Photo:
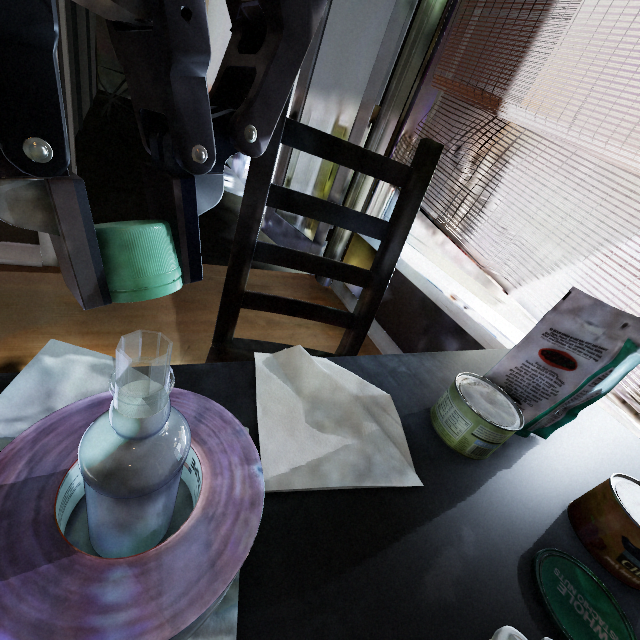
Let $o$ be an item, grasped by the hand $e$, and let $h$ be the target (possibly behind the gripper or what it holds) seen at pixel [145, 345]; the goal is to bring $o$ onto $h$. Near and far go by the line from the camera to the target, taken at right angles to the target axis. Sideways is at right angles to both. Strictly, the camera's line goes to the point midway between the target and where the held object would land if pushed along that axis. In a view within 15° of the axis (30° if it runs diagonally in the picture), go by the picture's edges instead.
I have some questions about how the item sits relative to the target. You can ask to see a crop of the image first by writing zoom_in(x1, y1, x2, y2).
zoom_in(30, 200, 270, 440)
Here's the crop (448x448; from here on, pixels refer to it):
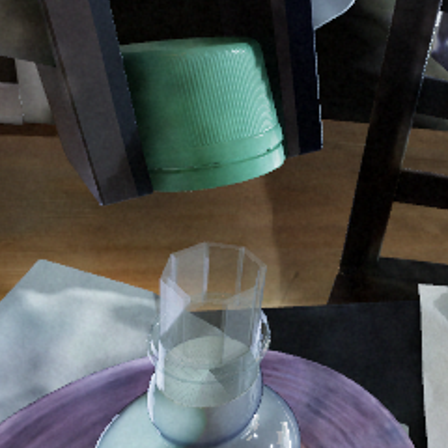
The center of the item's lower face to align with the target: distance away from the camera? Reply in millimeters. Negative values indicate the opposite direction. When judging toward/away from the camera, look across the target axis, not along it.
3.5
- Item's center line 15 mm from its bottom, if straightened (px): [218, 97]
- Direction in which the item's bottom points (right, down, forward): [0.04, 0.92, 0.39]
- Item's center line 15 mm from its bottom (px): [192, 88]
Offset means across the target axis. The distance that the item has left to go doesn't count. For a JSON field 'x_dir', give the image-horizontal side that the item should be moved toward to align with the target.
right
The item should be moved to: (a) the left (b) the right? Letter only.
b
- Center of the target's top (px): [216, 271]
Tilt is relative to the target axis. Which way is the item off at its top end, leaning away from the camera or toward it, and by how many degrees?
Away from the camera, 19°
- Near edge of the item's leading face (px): [204, 189]
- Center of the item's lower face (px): [213, 169]
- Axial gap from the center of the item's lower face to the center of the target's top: 28.9 mm
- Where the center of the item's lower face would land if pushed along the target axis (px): [206, 282]
